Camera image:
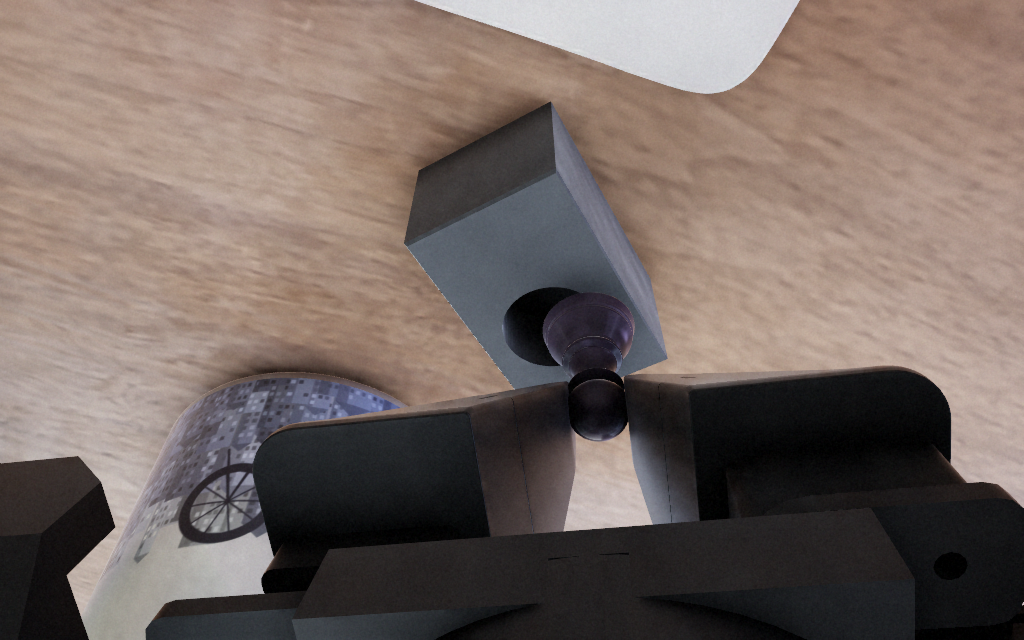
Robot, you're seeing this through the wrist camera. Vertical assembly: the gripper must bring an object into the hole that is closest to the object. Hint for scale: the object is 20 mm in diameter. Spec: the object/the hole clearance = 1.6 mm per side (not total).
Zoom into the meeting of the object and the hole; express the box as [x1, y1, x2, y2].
[380, 180, 730, 530]
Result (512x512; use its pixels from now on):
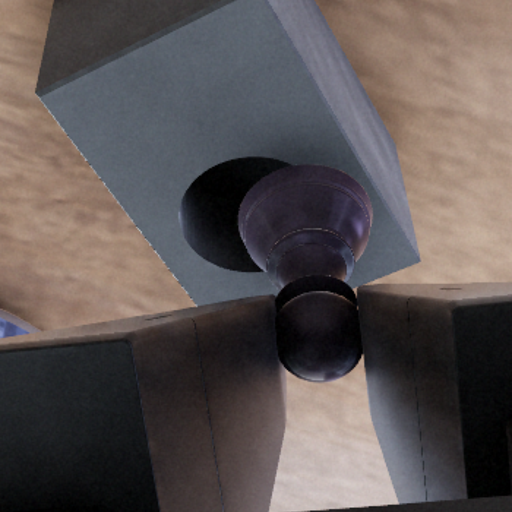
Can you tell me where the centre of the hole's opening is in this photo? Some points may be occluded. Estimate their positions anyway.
(252, 216)
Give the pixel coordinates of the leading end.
(304, 217)
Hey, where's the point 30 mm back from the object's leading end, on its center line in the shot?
(322, 359)
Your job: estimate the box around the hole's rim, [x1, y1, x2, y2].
[179, 156, 326, 272]
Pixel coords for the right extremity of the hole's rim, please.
(326, 211)
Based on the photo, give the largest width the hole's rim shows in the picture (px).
148 px
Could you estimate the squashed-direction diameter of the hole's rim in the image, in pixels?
115 px
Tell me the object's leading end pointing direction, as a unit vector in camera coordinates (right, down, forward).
[0.00, -0.61, 0.80]
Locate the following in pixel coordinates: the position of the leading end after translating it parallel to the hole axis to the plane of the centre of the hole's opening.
(301, 188)
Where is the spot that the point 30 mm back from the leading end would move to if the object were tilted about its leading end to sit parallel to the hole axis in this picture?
(320, 361)
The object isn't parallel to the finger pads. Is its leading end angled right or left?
Left
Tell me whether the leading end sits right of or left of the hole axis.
Right
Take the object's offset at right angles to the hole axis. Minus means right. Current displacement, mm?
-7.9 mm
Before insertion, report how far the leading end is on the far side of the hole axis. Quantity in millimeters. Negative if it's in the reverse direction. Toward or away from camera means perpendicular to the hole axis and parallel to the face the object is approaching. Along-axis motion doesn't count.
-4.7
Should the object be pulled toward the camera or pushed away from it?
pushed
